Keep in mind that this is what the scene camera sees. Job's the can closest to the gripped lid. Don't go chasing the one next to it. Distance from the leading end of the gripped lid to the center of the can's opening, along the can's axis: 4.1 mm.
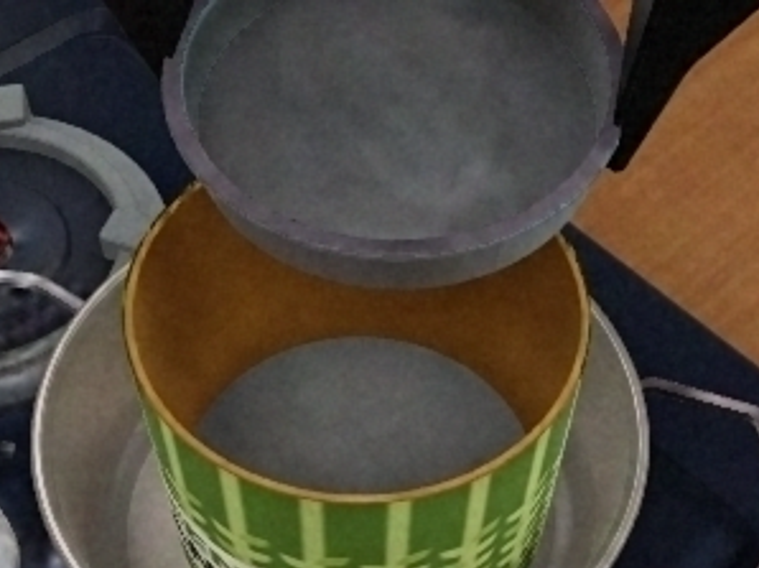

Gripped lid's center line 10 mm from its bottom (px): [398, 73]
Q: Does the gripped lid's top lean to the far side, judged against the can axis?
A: No
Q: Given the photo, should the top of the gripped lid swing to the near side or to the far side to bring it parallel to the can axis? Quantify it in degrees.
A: Far side, 2.7°
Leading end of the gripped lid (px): [398, 125]
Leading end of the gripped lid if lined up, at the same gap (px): [360, 281]
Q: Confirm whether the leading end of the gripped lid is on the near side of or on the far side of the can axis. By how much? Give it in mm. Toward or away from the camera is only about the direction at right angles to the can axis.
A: Far side, 28.9 mm
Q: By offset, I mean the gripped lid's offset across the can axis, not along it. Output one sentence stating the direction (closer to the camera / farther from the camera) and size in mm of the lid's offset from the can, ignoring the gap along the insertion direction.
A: The lid is 28.9 mm farther from the camera.
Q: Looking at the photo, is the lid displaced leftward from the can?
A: No
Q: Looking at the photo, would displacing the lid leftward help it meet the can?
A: Yes
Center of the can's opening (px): [359, 301]
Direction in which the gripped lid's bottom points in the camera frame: [-0.03, 0.46, 0.89]
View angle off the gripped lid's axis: 43.6°
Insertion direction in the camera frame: [-0.07, 0.50, 0.86]
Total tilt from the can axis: 3.5°
